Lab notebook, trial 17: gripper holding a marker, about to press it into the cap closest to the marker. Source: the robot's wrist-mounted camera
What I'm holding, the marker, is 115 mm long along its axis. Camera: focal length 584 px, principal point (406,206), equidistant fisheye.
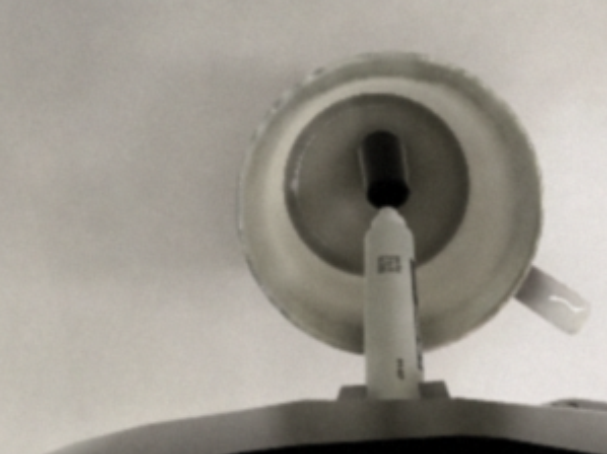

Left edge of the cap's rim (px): (370,196)
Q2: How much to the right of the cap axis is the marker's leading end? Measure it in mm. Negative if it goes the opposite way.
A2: 0.0
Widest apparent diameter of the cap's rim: 35 px
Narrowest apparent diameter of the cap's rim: 27 px
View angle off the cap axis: 37°
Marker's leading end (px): (389,203)
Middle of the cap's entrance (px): (387,193)
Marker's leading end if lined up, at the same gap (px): (389,204)
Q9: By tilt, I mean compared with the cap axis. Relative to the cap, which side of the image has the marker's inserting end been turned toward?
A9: Right
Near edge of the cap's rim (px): (386,179)
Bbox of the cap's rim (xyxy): [370, 179, 405, 207]
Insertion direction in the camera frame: [-0.10, -0.62, 0.78]
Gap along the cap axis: 6.4 mm
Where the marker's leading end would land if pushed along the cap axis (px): (387,193)
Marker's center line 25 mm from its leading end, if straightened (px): (394,248)
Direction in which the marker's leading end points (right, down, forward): [-0.05, -0.64, 0.77]
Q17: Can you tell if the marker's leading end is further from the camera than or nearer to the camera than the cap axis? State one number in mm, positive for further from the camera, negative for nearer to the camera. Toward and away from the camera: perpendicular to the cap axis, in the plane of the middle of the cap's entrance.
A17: -0.3
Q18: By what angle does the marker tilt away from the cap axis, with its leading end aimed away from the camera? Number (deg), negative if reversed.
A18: -1
